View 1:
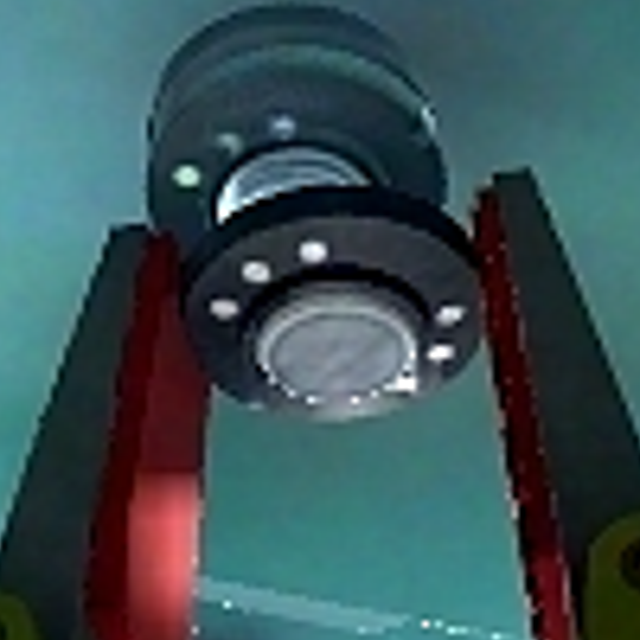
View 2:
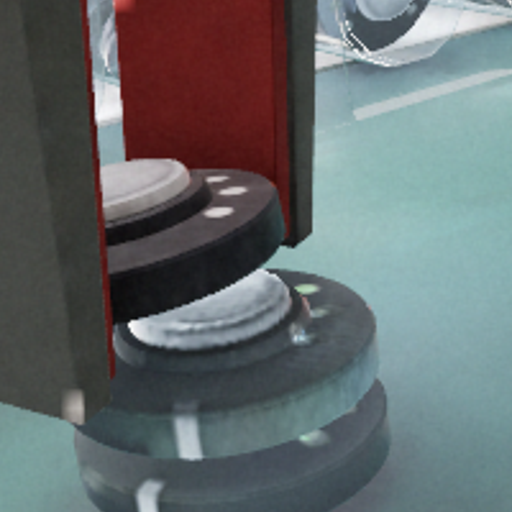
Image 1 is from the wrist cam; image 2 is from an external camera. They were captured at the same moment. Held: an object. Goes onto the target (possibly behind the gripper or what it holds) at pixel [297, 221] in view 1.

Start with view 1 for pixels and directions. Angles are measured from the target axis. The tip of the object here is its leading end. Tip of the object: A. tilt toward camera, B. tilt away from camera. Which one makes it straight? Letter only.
B
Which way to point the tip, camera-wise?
Away from the camera.
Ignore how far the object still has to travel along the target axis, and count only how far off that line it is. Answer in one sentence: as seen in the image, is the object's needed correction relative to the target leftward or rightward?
Its needed correction is leftward.
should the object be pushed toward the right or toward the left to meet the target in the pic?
toward the left
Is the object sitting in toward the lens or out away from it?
out
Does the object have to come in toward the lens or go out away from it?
in
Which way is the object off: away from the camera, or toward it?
away
